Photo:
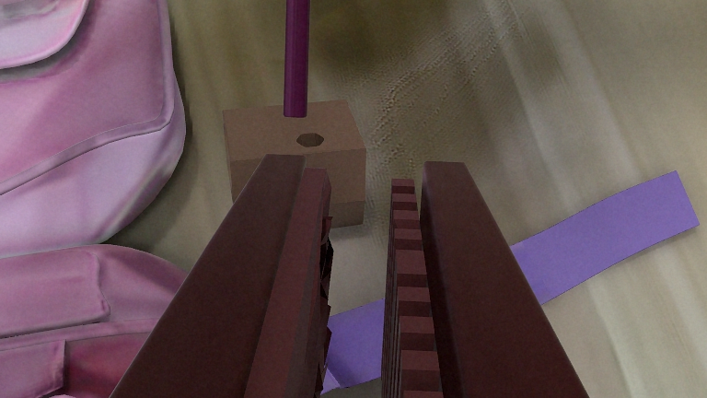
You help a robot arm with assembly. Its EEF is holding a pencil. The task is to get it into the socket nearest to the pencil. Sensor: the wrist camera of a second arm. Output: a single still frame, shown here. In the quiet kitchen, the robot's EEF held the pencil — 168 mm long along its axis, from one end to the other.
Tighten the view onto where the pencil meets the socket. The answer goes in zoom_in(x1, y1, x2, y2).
zoom_in(230, 20, 400, 190)
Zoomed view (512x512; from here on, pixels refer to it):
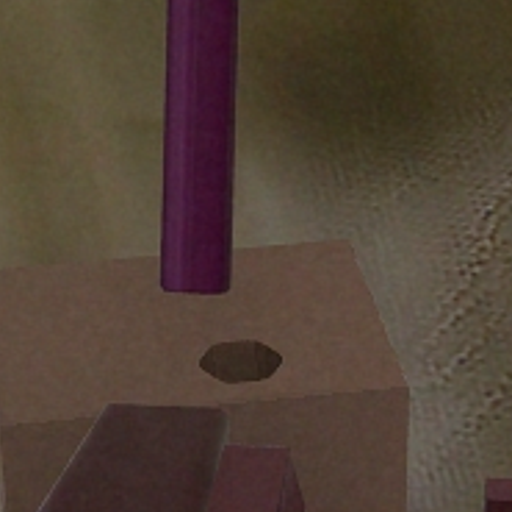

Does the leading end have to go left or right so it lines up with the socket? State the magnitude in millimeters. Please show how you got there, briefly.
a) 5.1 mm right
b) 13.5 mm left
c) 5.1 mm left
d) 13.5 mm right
Leading end at [195, 291], socket at [240, 361]
Gap along the axis ≈ 13.7 mm
Pushed straight in, it lands at [198, 393]
Its miss has a component of 42.7 px left
Scale that way ≈ 8.36 px/mm
Offset = 42.7 / 8.36 = 5.1 mm
So: a

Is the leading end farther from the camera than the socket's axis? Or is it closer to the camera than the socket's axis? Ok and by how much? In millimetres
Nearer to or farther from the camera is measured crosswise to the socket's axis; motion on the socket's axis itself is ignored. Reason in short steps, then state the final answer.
Leading end at [195, 291], socket at [240, 361]
Gap along the axis ≈ 13.7 mm
Pushed straight in, it lands at [198, 393]
Its miss has a component of 31.0 px closer to the camera
Scale that way ≈ 4.37 px/mm
Offset = 31.0 / 4.37 = 7.1 mm
So: closer, 7.1 mm

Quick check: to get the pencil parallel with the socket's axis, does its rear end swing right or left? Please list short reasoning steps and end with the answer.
Leading end at [195, 291]
20 mm back along its center line: [200, 115]
If it were straight, that would be at [190, 132]
The difference has a component of 9.8 px right
At about 8.91 px/mm, that's 9.8 / 8.91 = 1.1 mm
Its rear end leans asin(1.1 / 20) = 3° that way, so its leading end points left
So: left

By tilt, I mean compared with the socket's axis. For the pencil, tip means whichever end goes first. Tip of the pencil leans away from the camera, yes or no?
No
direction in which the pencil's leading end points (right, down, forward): [-0.04, 0.99, 0.16]
